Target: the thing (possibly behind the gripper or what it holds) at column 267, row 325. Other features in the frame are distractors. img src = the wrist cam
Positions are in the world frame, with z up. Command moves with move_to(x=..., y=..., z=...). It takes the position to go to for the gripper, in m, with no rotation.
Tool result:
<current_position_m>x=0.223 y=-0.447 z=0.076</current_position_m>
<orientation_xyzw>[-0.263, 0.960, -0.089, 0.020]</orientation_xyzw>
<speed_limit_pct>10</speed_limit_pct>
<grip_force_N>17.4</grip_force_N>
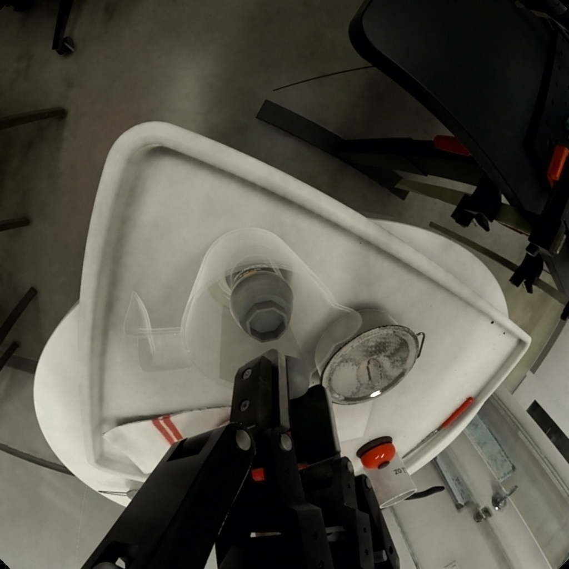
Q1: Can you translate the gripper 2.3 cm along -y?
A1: move_to(x=0.223, y=-0.470, z=0.076)
